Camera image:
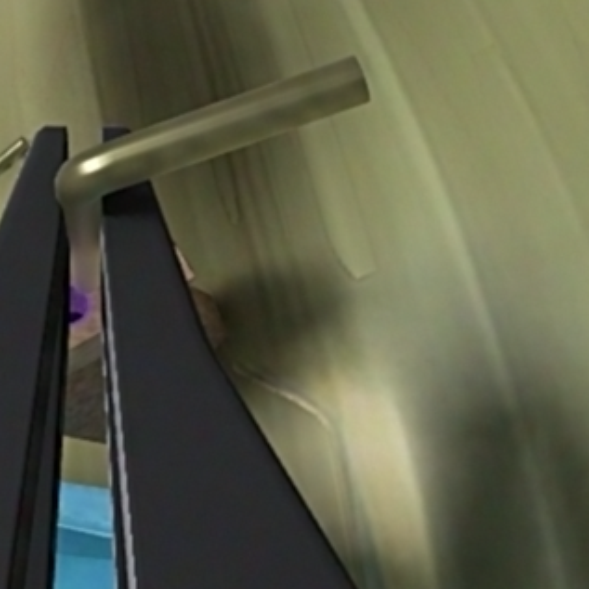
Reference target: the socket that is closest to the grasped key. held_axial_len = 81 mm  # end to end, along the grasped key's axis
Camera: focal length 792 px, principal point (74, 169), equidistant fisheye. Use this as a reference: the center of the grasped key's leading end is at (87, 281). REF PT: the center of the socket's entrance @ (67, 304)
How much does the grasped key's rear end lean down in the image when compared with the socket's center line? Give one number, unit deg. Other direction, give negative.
4

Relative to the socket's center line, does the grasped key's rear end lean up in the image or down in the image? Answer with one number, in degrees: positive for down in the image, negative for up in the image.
4

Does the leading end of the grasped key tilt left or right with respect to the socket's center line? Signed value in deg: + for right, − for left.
-1

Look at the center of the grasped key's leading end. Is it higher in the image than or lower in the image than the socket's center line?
Higher

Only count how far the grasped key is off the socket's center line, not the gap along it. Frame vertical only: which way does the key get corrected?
Toward the bottom

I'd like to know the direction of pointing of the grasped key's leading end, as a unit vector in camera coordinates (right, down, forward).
[0.02, 0.28, 0.96]

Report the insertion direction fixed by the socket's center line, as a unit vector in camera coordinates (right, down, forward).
[0.03, 0.34, 0.94]

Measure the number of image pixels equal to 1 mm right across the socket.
5.5

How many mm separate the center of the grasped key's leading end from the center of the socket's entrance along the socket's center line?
Unclear from nearly end-on: probably 0 to 15 mm. A look from the side would settle it.

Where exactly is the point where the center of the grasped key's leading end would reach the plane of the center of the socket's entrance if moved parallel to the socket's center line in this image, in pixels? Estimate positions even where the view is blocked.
(87, 286)

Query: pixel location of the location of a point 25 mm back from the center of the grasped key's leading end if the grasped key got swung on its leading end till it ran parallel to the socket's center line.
(84, 248)
